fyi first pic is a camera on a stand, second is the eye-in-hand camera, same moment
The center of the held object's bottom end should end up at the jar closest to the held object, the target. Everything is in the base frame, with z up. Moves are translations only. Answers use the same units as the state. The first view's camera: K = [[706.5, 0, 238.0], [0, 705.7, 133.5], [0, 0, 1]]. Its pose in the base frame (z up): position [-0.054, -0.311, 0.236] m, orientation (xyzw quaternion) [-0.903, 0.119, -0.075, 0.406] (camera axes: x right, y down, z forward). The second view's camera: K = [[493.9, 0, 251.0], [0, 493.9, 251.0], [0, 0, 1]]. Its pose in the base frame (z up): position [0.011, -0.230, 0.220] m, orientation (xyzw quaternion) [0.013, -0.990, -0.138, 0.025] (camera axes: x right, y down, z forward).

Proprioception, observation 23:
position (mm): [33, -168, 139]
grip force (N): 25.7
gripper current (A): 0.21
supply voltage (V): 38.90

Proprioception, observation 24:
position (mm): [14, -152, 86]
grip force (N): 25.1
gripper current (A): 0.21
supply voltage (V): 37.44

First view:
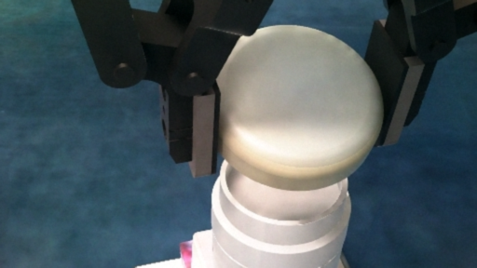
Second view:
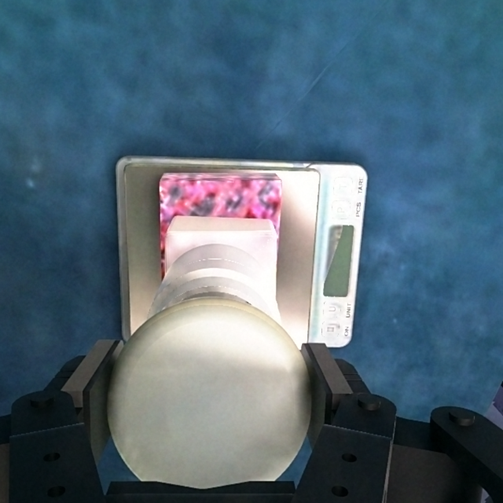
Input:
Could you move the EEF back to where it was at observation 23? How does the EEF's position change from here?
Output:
[19, -16, 53]

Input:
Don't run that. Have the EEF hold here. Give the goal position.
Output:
[14, -152, 86]

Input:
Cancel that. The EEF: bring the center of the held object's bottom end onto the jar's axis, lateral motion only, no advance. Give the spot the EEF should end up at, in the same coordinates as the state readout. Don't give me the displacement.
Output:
[14, -152, 86]
